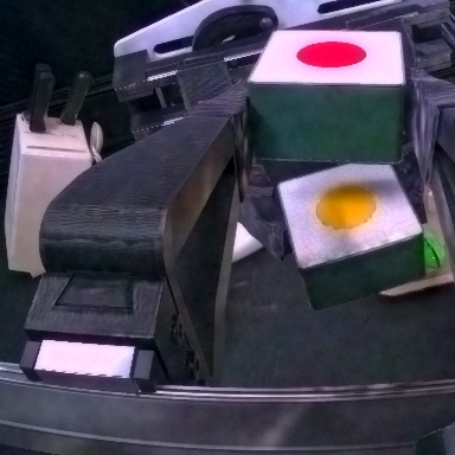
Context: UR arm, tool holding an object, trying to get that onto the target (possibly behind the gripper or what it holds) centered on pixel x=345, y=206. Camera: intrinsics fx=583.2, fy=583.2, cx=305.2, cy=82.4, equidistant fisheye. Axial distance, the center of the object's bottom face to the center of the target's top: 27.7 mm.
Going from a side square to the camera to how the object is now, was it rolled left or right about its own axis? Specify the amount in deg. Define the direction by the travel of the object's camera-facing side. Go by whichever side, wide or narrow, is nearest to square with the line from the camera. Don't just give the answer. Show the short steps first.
Across its lower end, its midline runs from (265, 125) to (400, 129)
Square to the camera, that would run from (265, 128) to (400, 126)
So it's rolled about 5° left
Final answer: Left, 5°
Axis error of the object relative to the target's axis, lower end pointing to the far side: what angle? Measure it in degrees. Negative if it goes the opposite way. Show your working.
Lower end at (332, 127)
20 mm back along its center line: (331, 60)
If it were straight, that would be at (321, 67)
The difference has a component of 6.7 px to the far side
At about 2.05 px/mm, that's 6.7 / 2.05 = 3.3 mm
Its upper end leans asin(3.3 / 20) = 9° that way, so its lower end points to the near side
Final answer: -9
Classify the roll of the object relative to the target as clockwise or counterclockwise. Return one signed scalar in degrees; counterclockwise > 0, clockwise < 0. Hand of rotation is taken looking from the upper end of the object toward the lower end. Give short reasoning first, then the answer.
Across its lower end, its midline runs from (265, 125) to (400, 129)
Matched to the target, that would run from (265, 135) to (397, 119)
So it's rolled about 18° clockwise
Final answer: -18
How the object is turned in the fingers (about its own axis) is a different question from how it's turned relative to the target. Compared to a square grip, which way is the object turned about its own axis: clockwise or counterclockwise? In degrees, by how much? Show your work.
Across its lower end, its midline runs from (265, 125) to (400, 129)
Square in the fingers, that would run from (264, 129) to (400, 125)
So it's rolled about 6° clockwise
Final answer: Clockwise, 6°
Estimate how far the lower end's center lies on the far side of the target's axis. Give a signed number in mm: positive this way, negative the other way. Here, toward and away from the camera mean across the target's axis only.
3.7
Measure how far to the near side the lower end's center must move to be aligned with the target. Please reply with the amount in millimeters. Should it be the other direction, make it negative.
3.7
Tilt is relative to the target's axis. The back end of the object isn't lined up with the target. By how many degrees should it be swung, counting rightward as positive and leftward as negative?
-9°
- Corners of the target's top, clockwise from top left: (274, 181), (385, 150), (427, 232), (297, 270)
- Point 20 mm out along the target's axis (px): (336, 157)
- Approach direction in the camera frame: [0.17, 0.82, 0.55]
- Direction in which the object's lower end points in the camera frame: [0.03, 0.91, 0.41]
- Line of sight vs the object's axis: 62°
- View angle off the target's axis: 44°
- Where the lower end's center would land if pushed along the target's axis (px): (345, 197)
